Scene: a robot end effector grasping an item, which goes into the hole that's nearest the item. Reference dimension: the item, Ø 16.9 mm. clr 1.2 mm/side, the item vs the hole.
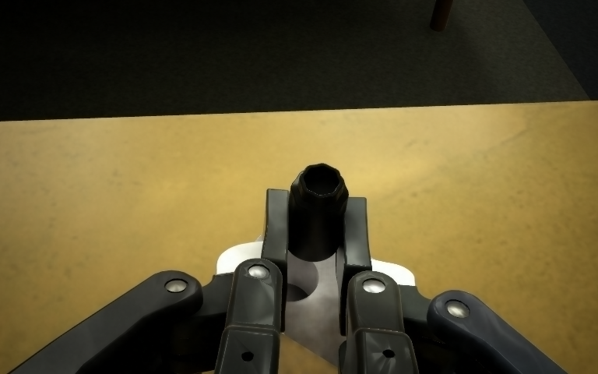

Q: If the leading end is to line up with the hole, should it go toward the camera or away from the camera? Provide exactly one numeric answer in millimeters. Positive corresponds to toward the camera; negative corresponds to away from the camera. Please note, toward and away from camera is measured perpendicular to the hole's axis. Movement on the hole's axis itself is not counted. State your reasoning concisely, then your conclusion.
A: Leading end at (311, 237), hole at (287, 275)
Gap along the axis ≈ 15.2 mm
Pushed straight in, it lands at (306, 268)
Its miss has a component of 10.4 px away from the camera
Scale that way ≈ 2.6 px/mm
Offset = 10.4 / 2.6 = 4.0 mm
So: 4.0
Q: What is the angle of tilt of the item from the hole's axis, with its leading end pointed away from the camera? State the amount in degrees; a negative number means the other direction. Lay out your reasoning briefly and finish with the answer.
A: If it were straight, the item would be seen about 40° from end-on
It's seen about 32° from end-on
Its tail end leans 40 - 32 = 8° toward the camera, so its leading end points away from the camera
So: 8
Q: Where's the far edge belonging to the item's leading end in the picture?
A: (315, 213)
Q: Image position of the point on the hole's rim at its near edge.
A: (283, 301)
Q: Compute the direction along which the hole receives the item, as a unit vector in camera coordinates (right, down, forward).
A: [-0.09, 0.68, 0.73]
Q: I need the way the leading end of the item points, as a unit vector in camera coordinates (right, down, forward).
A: [-0.07, 0.58, 0.81]
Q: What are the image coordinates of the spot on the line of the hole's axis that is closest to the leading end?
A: (292, 245)
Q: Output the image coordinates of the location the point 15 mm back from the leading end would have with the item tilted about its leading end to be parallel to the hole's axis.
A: (317, 203)
